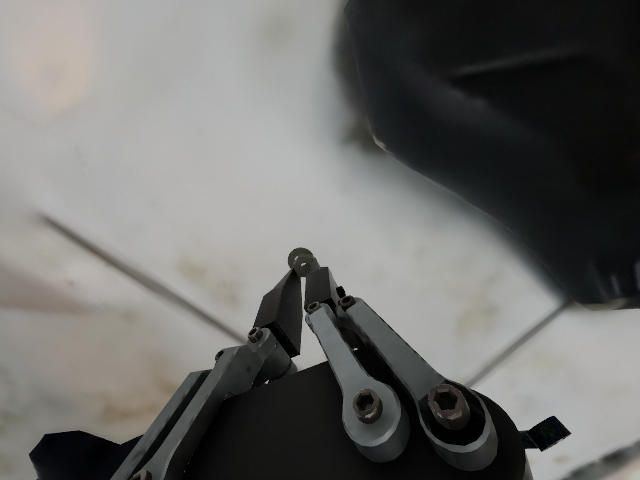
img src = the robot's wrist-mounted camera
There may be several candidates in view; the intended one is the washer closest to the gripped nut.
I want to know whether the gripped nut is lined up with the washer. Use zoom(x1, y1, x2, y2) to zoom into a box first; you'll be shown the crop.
zoom(250, 220, 350, 320)
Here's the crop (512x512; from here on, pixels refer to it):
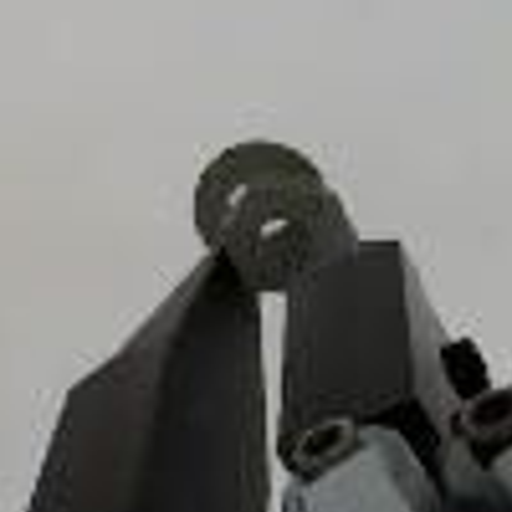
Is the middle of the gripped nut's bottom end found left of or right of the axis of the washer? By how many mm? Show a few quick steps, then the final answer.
Leading end at (285, 221), washer at (260, 210)
Gap along the axis ≈ 3.0 mm
Pushed straight on, it lands at (285, 212)
Its miss has a component of 24.8 px right
Scale that way ≈ 7.85 px/mm
Offset = 24.8 / 7.85 = 3.2 mm
Answer: Right, 3.2 mm
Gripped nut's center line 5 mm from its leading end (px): (283, 241)
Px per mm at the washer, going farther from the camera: 7.3
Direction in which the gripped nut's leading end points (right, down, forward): [-0.03, -0.38, 0.92]
